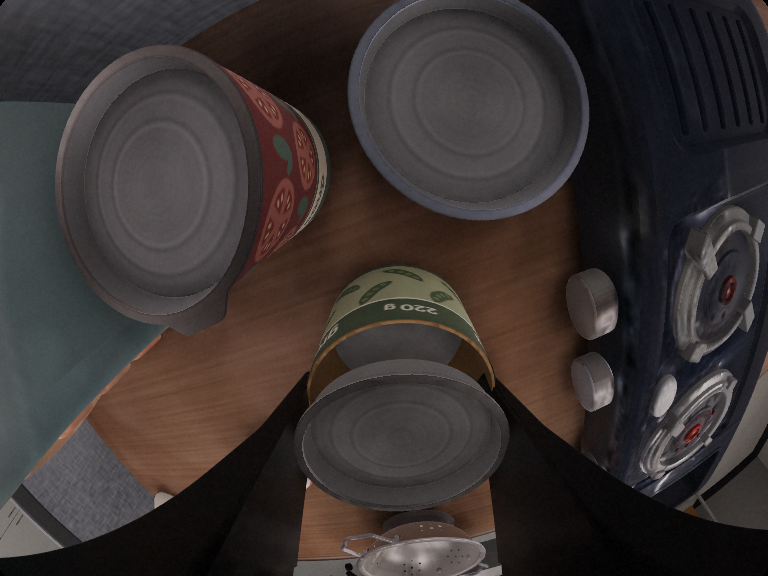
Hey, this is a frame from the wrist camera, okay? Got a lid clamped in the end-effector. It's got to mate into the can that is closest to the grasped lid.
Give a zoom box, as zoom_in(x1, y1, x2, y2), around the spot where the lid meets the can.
zoom_in(220, 226, 570, 576)
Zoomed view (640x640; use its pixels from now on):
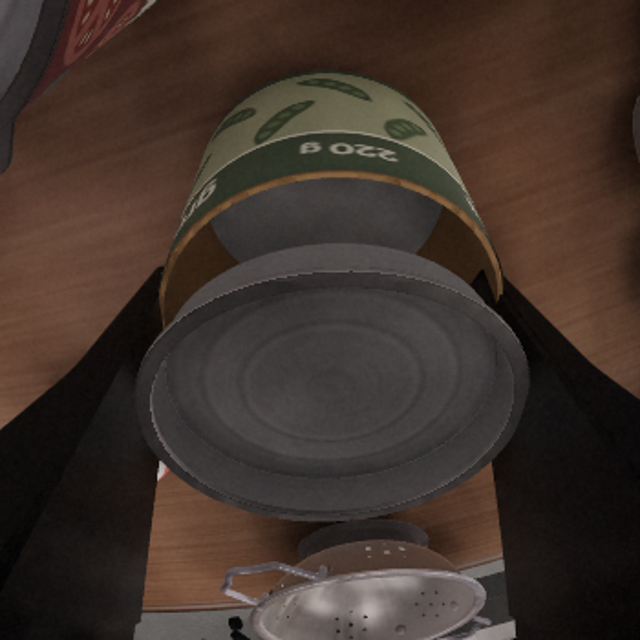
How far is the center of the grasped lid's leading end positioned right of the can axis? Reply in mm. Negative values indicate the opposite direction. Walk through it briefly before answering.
Leading end at (332, 379), can at (333, 326)
Gap along the axis ≈ 8.4 mm
Pushed straight in, it lands at (330, 346)
Its miss has a component of 4.6 px left
Scale that way ≈ 5.54 px/mm
Offset = 4.6 / 5.54 = 0.8 mm
Answer: -0.8
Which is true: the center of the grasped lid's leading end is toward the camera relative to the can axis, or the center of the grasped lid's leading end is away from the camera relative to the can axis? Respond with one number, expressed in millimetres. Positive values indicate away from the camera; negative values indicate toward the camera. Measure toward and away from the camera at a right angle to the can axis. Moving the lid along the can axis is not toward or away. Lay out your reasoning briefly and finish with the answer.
Leading end at (332, 379), can at (333, 326)
Gap along the axis ≈ 8.4 mm
Pushed straight in, it lands at (330, 346)
Its miss has a component of 20.1 px away from the camera
Scale that way ≈ 3.97 px/mm
Offset = 20.1 / 3.97 = 5.1 mm
Answer: 5.1
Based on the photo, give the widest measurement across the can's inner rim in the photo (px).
332
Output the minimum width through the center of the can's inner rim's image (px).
248
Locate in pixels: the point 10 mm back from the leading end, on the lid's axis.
(334, 423)
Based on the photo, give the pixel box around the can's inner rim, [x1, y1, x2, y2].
[164, 178, 496, 429]
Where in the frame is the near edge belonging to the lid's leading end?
(322, 241)
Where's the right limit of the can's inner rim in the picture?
(498, 308)
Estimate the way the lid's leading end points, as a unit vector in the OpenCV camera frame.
[0.00, -0.37, 0.93]
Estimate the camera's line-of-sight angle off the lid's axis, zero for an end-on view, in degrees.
47
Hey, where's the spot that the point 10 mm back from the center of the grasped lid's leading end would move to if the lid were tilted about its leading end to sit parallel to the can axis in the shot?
(334, 423)
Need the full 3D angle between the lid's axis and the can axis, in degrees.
0
